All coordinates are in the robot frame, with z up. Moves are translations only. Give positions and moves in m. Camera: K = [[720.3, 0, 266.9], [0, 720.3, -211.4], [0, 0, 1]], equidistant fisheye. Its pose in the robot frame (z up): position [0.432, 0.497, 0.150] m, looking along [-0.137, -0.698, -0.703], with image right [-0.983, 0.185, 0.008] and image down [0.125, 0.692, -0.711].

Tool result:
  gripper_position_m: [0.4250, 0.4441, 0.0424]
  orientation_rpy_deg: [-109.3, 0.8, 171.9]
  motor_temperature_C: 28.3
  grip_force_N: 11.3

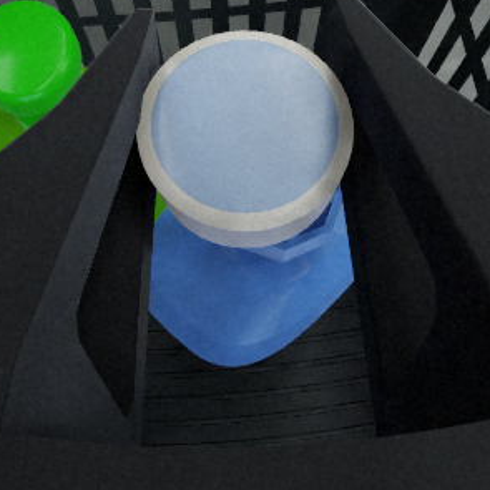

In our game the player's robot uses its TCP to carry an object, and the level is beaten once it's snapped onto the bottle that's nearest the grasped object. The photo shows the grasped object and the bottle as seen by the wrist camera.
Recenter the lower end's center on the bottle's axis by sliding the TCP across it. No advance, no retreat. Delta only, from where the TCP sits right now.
[-0.0062, 0.0009, 0.0000]
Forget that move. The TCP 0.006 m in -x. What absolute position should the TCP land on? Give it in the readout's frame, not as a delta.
[0.4190, 0.4441, 0.0424]
